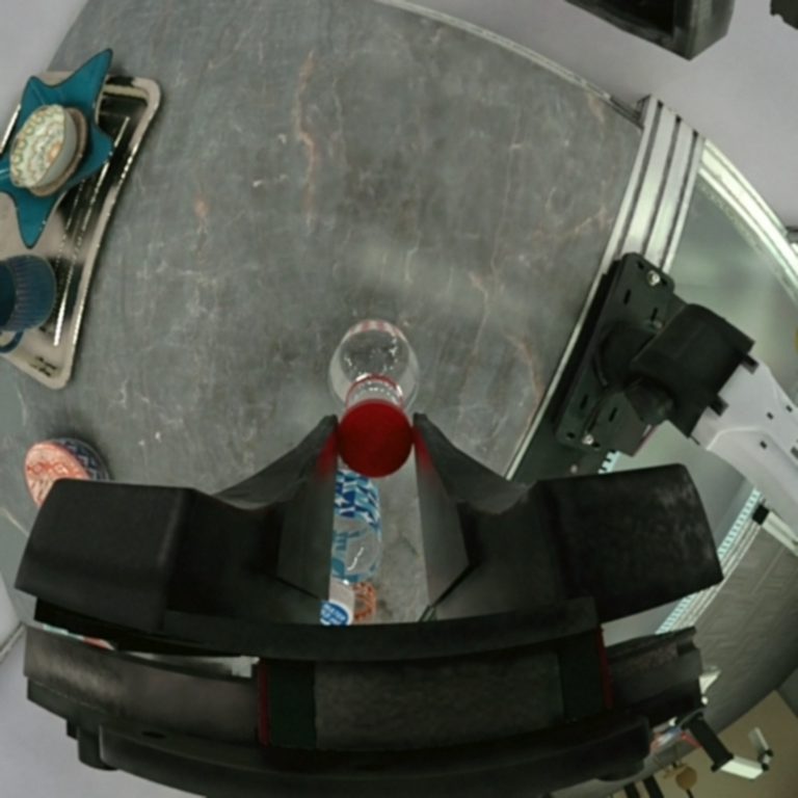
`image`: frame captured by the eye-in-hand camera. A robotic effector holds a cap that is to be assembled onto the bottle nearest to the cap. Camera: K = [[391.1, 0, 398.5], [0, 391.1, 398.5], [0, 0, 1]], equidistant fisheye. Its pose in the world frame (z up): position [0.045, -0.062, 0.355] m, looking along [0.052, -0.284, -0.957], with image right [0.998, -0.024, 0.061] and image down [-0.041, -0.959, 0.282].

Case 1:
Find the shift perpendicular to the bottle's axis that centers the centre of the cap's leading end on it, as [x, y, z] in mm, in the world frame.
[-0.2, -1.6, 0.0]
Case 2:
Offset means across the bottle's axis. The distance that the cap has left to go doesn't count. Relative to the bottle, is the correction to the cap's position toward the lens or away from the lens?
Away from the lens
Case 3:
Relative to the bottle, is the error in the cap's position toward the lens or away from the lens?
Toward the lens
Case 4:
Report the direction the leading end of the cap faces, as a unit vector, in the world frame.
[-0.01, -0.17, -0.99]
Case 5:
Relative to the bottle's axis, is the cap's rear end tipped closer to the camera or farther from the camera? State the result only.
closer
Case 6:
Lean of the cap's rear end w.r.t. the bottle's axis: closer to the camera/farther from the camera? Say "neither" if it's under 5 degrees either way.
closer
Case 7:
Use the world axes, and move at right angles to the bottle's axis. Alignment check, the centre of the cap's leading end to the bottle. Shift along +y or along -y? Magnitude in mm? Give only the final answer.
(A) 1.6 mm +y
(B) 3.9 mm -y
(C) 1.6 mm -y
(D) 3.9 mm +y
C
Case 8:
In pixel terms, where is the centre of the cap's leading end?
[374, 435]
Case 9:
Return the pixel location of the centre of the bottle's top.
[374, 411]
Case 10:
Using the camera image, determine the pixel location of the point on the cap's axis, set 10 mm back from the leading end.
[374, 441]
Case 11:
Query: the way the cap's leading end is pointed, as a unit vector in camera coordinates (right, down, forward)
[-0.06, -0.12, 0.99]
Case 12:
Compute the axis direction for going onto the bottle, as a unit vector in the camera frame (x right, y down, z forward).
[-0.06, -0.28, 0.96]
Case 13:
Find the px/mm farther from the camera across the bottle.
2.0
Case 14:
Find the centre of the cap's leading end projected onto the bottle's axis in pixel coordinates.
[374, 439]
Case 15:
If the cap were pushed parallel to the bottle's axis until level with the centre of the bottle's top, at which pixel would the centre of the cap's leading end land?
[374, 408]
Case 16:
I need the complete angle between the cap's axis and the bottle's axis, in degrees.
10 degrees
